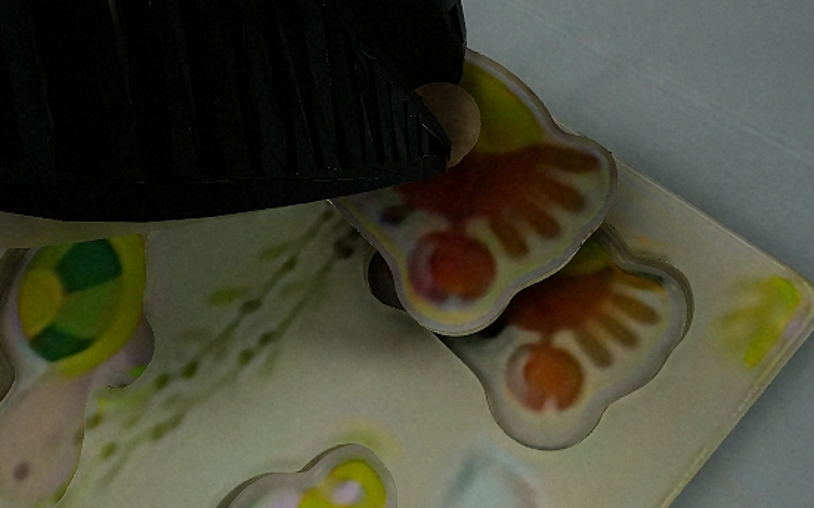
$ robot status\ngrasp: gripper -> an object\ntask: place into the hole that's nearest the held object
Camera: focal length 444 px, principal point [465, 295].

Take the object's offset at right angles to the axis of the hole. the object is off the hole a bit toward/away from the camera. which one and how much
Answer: away, 18.8 mm
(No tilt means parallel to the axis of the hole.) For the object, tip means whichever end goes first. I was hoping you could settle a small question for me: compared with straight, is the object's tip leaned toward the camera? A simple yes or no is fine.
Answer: No
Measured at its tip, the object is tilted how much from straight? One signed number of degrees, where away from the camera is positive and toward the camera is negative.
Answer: +10°
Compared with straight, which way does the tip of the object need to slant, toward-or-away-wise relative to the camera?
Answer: Toward the camera
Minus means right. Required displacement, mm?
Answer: -11.2 mm
